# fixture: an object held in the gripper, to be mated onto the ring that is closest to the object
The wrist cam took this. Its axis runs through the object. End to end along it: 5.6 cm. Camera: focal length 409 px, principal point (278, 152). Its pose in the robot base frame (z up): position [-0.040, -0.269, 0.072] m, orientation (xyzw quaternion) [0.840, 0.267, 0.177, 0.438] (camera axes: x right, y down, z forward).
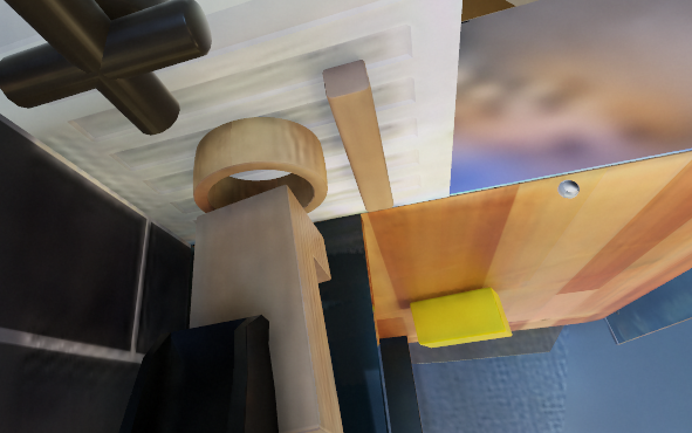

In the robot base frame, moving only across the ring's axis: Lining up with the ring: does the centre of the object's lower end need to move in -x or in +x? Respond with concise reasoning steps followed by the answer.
Move right ≈ -0.1 mm, along [0.80, 0.59, 0.00]
Move away from the camera ≈ -5.7 mm, along [0.59, -0.80, 0.00]
x: -0.1 × 0.8 + -5.7 × 0.59 = -3.4 mm
Answer: -x

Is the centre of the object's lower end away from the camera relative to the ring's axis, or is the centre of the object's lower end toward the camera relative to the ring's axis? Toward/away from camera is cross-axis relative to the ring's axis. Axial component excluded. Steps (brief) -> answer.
Leading end at (263, 226), ring at (261, 196)
Gap along the axis ≈ 7.2 mm
Pushed straight on, it lands at (262, 205)
Its miss has a component of 8.6 px away from the camera
Scale that way ≈ 1.5 px/mm
Offset = 8.6 / 1.5 = 5.7 mm
Answer: away

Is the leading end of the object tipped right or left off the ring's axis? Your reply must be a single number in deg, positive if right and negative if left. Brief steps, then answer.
Leading end at (263, 226)
30 mm back along its center line: (270, 326)
If it were straight, that would be at (268, 334)
The difference has a component of 2.9 px right
At about 3.95 px/mm, that's 2.9 / 3.95 = 0.7 mm
Its tail end leans asin(0.7 / 30) = 1° that way, so its leading end points left
Answer: -1

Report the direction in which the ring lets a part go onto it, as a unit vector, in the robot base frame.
[0.00, 0.00, -1.00]

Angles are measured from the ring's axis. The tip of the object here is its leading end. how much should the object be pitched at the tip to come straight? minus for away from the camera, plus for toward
+12°

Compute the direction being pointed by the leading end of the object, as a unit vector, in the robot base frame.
[0.11, -0.18, -0.98]
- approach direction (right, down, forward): [-0.06, -0.83, 0.55]
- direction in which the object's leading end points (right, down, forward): [-0.09, -0.69, 0.72]
